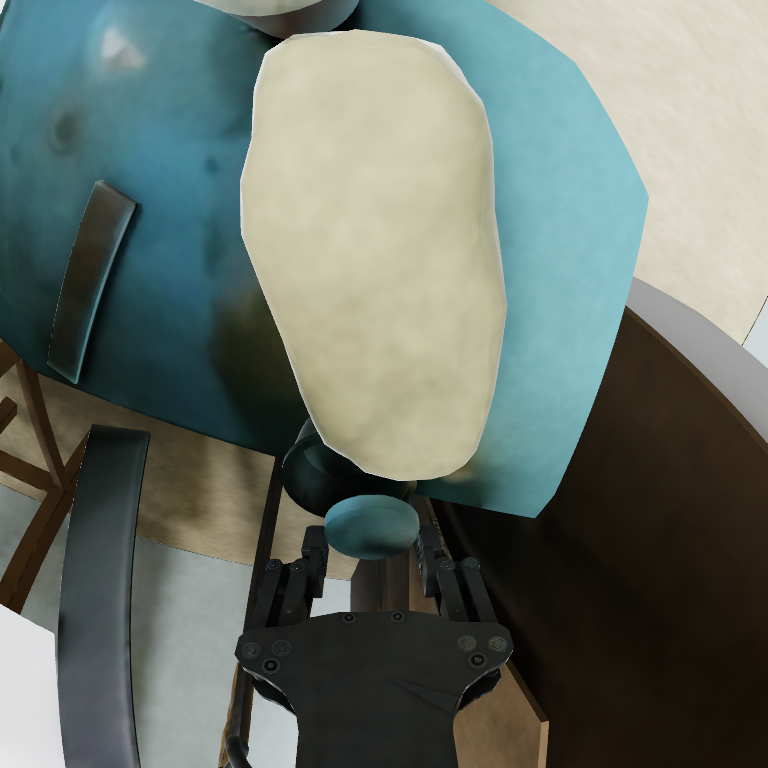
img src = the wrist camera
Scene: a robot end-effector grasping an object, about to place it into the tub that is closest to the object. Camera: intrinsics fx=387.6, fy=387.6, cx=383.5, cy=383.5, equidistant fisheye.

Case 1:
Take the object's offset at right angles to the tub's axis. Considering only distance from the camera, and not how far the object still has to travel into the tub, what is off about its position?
It is too close to the camera
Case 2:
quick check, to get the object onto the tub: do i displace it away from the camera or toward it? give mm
away from the camera, 4.5 mm
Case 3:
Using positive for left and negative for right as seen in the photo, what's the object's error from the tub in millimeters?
-11.6 mm
